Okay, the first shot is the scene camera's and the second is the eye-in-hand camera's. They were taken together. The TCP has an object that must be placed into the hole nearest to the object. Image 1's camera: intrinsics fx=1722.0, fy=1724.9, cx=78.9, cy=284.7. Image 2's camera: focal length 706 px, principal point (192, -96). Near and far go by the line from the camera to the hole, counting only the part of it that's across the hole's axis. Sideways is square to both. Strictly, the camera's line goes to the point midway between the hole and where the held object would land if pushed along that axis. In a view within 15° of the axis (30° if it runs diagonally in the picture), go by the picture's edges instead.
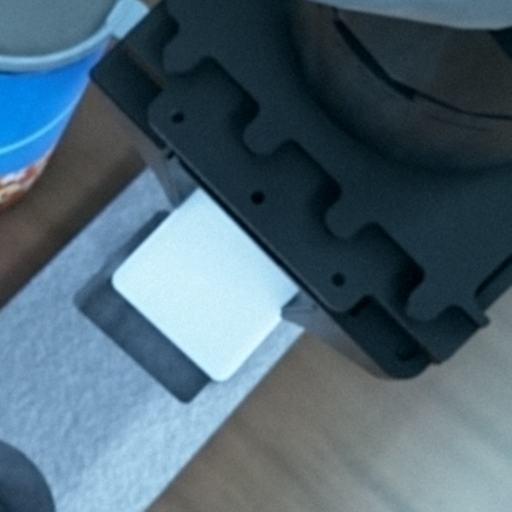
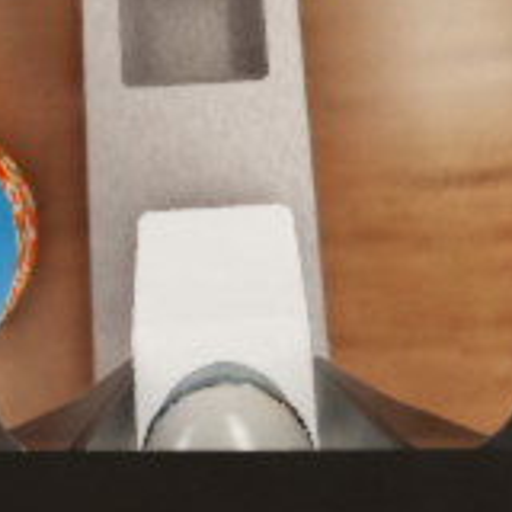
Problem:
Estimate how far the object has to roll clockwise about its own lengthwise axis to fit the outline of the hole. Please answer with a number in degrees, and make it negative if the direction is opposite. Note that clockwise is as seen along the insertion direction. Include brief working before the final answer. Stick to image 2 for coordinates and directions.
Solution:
Across its leading end, its midline runs from (143, 290) to (295, 280)
Matched to the hole, that would run from (143, 289) to (296, 280)
So it's rolled about 0°
Answer: 0
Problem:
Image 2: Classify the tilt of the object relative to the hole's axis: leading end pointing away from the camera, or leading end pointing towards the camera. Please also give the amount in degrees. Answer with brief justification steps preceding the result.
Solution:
Leading end at (219, 285)
50 mm back along its center line: (225, 409)
If it were straight, that would be at (215, 386)
The difference has a component of 22.8 px away from the camera
At about 6.36 px/mm, that's 22.8 / 6.36 = 3.6 mm
Its back end leans asin(3.6 / 50) = 4° that way, so its leading end points towards the camera
Answer: Towards, 4°
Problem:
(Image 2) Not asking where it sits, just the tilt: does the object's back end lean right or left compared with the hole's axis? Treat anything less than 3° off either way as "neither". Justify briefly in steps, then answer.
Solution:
Leading end at (219, 285)
50 mm back along its center line: (225, 409)
If it were straight, that would be at (215, 386)
The difference has a component of 11.3 px right
At about 5.77 px/mm, that's 11.3 / 5.77 = 2.0 mm
Its back end leans asin(2.0 / 50) = 2° that way, so its leading end points left
Answer: neither
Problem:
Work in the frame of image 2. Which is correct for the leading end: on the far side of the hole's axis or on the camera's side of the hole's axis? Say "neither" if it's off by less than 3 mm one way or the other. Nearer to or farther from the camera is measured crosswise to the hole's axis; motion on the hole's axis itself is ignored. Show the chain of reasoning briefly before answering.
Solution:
Image 2: leading end at (219, 285), hole at (209, 321)
Image 1: leading end at (209, 284), hole at (174, 304)
Let g be the gap along the axis, d the offset away from image 2's camera, and s the offset to the right in image 2
s ≈ 2.0 mm
In image 2 it looks -7.7 mm out along the axis: 0.35 g + 0.94 d - 0.01 s = -7.7
In image 1 it looks 9.2 mm out along the axis: 0.5 g - 0.84 d - 0.18 s = 9.2
Solving: g = 3.3 mm, d = -9.4 mm
Answer: Camera's side
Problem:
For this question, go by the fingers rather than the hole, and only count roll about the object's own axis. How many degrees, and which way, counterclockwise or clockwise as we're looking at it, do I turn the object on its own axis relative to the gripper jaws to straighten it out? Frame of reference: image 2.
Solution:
3 degrees clockwise
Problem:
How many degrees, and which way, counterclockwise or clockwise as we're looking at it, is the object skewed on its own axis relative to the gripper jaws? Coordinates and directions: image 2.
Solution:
3 degrees counterclockwise
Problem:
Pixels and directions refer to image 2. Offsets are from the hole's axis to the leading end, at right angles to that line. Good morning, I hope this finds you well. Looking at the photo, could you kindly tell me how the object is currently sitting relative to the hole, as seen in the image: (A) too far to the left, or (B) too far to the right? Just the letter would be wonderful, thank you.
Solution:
B
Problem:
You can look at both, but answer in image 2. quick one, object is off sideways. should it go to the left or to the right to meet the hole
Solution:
to the left
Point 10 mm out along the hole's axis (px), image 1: (186, 288)
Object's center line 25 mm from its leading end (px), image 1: (241, 248)
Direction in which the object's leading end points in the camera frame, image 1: [-0.23, 0.34, 0.91]
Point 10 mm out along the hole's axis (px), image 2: (208, 338)
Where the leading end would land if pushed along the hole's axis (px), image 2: (219, 280)
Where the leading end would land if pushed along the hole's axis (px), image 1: (205, 290)
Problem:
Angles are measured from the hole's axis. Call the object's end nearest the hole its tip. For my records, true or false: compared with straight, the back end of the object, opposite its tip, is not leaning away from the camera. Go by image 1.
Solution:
True
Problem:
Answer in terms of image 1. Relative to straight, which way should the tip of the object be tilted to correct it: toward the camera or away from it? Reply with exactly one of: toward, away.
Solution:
toward
